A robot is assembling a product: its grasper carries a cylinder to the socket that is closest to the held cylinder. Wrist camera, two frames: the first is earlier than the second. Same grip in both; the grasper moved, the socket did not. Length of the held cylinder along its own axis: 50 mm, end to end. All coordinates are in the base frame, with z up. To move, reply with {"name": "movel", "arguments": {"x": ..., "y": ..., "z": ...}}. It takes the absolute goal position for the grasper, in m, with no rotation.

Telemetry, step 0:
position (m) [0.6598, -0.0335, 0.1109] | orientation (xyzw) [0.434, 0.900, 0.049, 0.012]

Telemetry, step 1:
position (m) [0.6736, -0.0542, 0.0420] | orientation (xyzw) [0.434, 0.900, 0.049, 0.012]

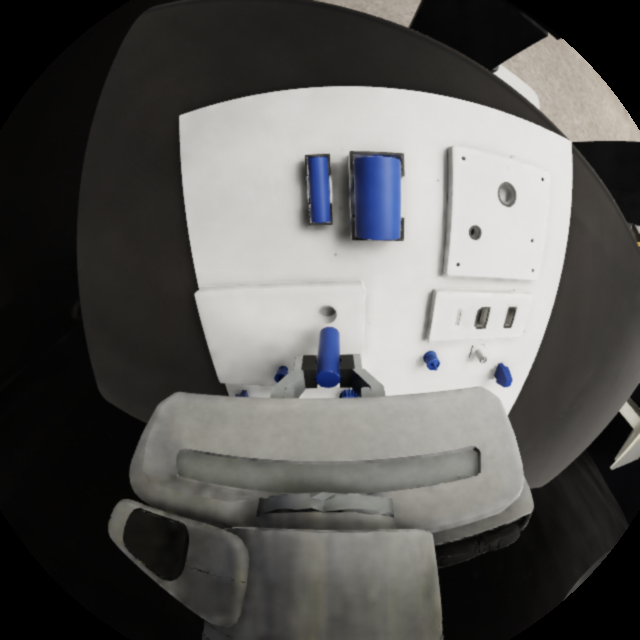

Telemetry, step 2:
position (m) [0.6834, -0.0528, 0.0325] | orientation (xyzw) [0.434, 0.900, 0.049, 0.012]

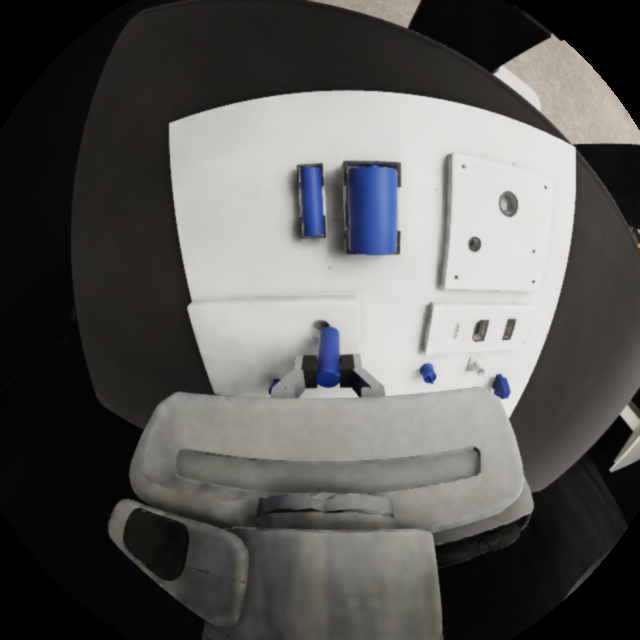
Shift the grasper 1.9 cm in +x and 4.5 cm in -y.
{"name": "movel", "arguments": {"x": 0.7024, "y": -0.0978, "z": 0.0325}}
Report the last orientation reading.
[0.434, 0.900, 0.049, 0.012]
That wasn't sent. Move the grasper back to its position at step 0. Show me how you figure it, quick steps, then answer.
Now at [0.6834, -0.0528, 0.0325]
Move by [-0.0236, 0.0193, 0.0784]
x: 0.6834 - 0.0236 = 0.6598
y: -0.0528 + 0.0193 = -0.0335
z: 0.0325 + 0.0784 = 0.1109
=> {"name": "movel", "arguments": {"x": 0.6598, "y": -0.0335, "z": 0.1109}}
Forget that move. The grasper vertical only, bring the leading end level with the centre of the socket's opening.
{"name": "movel", "arguments": {"x": 0.6834, "y": -0.0528, "z": 0.0252}}
